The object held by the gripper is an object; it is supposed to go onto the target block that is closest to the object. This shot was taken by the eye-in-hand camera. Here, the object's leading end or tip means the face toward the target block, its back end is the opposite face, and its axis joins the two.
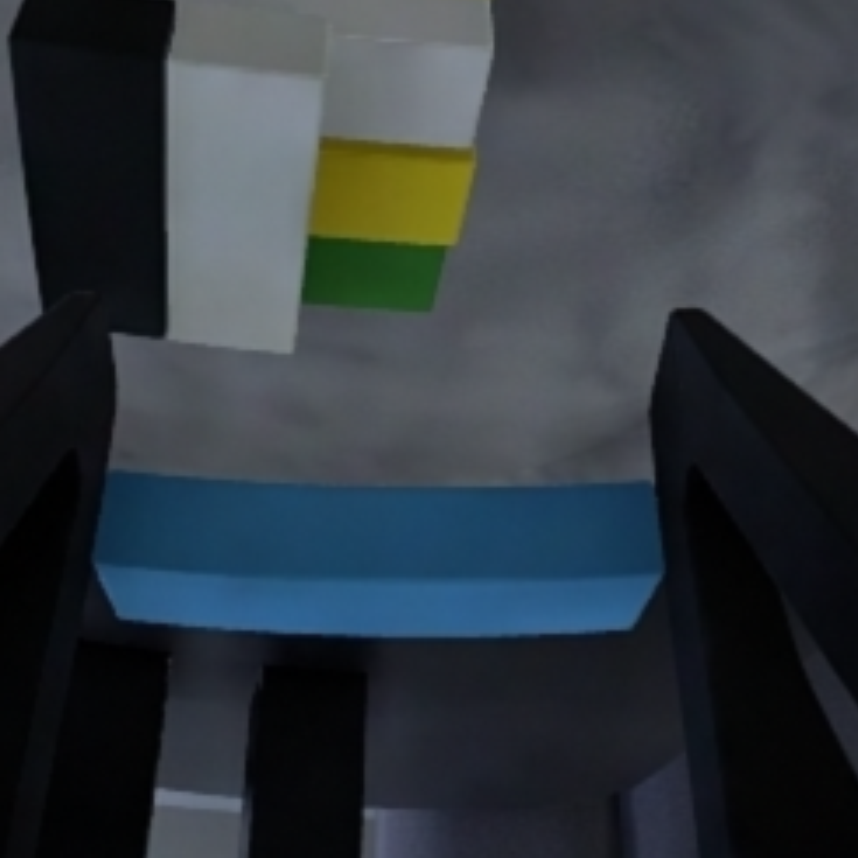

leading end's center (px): [379, 518]
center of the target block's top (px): [387, 202]
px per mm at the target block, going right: 8.1
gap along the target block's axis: 44.6 mm
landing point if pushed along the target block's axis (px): [384, 192]
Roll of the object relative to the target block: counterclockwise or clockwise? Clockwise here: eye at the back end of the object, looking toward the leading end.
counterclockwise
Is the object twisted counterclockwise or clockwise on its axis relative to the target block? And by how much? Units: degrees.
counterclockwise, 4 degrees
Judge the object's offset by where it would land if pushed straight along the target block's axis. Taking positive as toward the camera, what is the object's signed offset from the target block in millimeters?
+2.0 mm
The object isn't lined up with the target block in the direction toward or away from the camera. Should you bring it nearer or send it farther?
Farther
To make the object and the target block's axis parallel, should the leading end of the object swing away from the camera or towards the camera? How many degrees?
away, 1 degree
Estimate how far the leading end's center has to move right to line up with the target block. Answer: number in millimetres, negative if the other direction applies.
0.4
